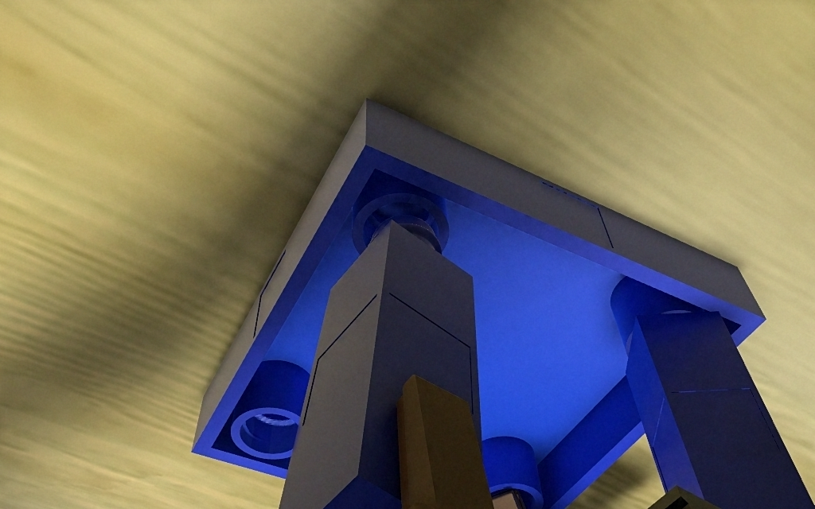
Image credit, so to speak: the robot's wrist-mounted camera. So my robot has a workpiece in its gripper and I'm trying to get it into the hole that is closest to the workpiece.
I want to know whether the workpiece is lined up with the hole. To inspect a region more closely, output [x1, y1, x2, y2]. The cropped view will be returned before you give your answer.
[280, 179, 610, 509]
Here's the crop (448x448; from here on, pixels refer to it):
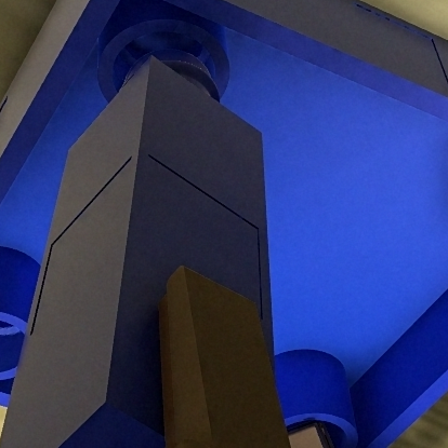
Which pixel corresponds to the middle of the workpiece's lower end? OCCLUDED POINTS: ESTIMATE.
(168, 85)
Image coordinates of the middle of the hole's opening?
(163, 74)
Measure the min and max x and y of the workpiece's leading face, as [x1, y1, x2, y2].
[125, 47, 212, 123]
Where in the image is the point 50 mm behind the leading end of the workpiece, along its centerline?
(157, 208)
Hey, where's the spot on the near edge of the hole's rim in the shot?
(161, 31)
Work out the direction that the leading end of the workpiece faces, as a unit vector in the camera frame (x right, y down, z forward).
[0.04, -0.49, 0.87]
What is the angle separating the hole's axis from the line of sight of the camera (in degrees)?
37 deg
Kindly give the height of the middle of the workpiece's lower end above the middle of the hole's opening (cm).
0.6 cm
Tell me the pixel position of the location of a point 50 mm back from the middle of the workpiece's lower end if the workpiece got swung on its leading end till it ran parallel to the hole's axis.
(176, 239)
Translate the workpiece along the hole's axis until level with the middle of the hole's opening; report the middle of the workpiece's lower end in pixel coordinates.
(168, 70)
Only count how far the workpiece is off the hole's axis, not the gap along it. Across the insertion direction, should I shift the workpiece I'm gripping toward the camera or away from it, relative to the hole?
I should shift it away from the camera.
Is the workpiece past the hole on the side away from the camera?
No
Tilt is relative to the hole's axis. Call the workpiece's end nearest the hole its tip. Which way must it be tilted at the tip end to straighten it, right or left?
left
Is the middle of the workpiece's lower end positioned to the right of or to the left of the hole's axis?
Right
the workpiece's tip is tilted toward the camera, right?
no
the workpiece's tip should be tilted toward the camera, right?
yes
